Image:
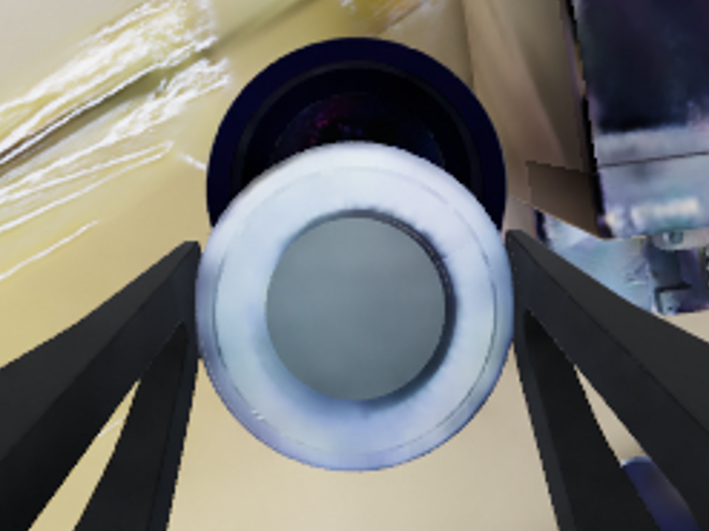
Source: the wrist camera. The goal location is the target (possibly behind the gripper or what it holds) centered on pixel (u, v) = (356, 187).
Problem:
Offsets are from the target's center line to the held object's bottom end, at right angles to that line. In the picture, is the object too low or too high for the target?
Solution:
It's too low in the picture.
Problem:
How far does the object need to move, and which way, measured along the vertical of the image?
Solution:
18.4 mm toward the top
